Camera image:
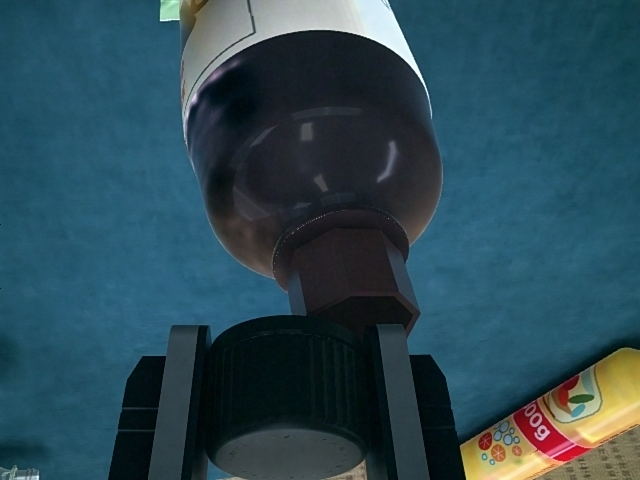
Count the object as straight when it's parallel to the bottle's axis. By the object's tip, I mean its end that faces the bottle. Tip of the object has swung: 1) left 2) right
2
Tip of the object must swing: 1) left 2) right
1
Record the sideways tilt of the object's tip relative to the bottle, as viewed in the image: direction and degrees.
Right, 7°
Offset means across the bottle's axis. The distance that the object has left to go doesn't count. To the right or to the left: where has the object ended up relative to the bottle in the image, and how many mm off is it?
To the left, 15 mm
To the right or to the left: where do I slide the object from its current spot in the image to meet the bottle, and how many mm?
To the right, 15 mm
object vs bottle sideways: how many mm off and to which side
15 mm, left
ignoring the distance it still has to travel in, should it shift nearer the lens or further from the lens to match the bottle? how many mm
further from the lens, 2 mm
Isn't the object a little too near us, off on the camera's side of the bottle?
Yes
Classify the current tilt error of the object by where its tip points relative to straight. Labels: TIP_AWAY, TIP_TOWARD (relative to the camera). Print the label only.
TIP_TOWARD
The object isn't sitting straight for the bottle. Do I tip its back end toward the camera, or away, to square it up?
Toward
